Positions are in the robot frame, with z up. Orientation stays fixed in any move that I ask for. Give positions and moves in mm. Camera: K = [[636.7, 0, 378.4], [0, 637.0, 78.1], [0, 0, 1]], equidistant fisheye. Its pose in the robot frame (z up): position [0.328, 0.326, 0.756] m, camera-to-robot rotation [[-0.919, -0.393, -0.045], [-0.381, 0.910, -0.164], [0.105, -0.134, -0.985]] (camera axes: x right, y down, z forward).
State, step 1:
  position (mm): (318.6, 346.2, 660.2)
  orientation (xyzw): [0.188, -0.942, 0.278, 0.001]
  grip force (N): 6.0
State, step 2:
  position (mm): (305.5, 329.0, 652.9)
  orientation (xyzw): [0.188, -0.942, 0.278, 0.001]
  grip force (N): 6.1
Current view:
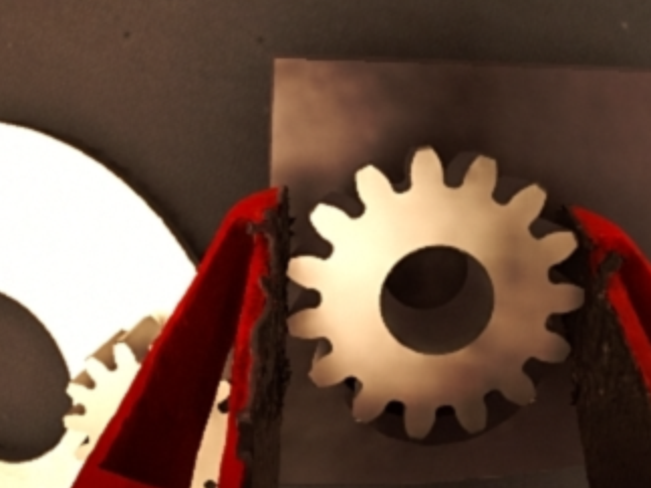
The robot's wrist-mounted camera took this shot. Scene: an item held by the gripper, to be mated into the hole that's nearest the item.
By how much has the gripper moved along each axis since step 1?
(-13.1, -17.2, -7.3)
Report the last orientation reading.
[0.188, -0.942, 0.278, 0.001]
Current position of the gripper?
(305.5, 329.0, 652.9)
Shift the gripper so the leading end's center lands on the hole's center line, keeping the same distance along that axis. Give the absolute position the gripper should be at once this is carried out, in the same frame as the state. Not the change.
(292.6, 343.2, 652.9)
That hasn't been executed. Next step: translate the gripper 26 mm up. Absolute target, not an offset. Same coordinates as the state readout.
(305.5, 329.0, 678.9)
